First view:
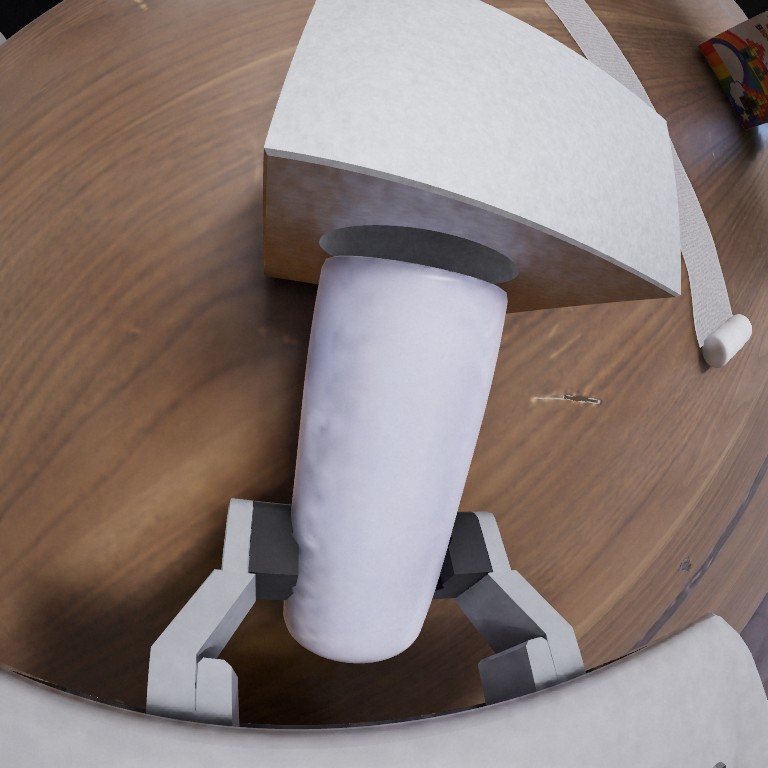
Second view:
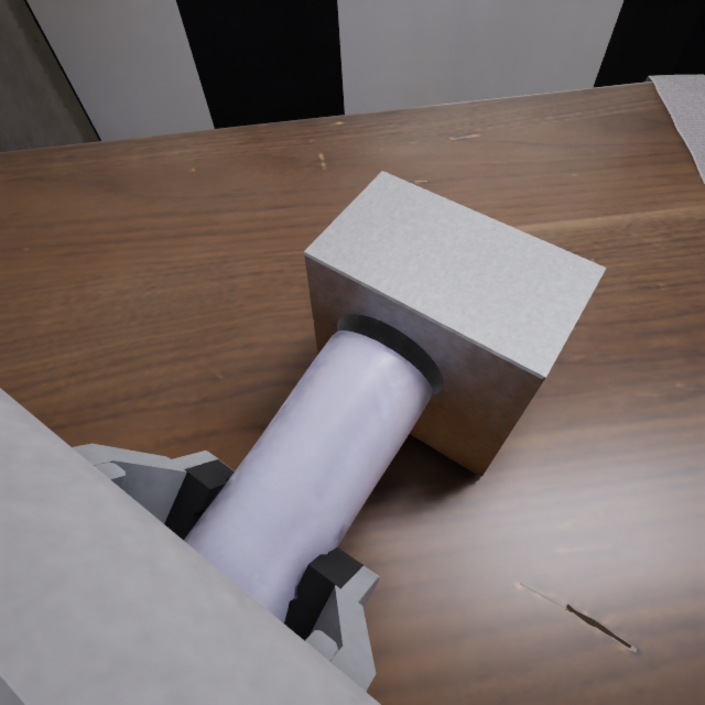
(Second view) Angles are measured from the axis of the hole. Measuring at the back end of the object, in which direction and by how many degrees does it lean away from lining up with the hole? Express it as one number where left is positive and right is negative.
-3°
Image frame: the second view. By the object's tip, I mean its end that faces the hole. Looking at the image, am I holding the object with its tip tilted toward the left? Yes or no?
Yes
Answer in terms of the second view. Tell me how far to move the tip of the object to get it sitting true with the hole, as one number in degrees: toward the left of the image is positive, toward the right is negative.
-3°
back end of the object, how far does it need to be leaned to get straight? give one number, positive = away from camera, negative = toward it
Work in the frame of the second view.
-8°
